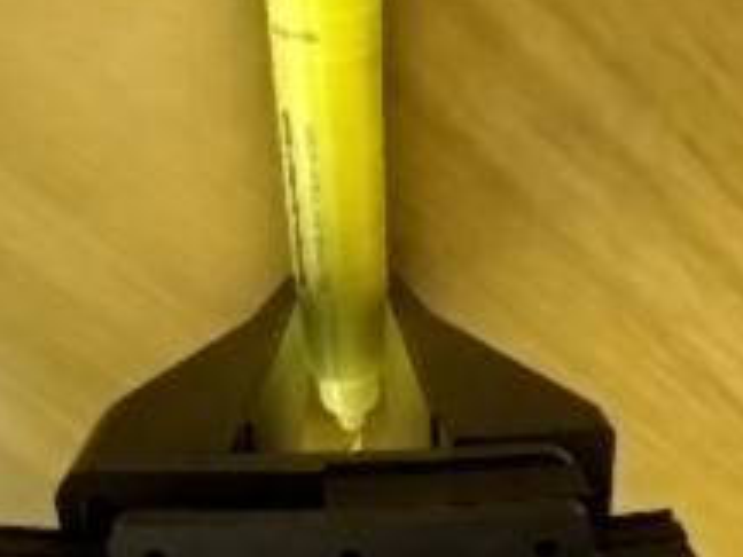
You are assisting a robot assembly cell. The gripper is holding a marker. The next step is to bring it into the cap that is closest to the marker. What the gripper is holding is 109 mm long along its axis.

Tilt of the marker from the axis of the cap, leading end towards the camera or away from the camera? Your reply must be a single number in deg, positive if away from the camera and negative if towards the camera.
-1
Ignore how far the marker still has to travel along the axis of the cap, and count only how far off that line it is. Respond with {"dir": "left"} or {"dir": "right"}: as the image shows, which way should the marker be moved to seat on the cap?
{"dir": "left"}
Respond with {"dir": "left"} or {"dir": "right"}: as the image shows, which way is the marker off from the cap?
{"dir": "right"}
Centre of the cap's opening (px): [322, 433]
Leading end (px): [352, 428]
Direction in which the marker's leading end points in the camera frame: [0.01, 0.89, 0.45]
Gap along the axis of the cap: 1 mm
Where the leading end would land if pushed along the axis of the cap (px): [352, 430]
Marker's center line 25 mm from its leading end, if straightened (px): [344, 336]
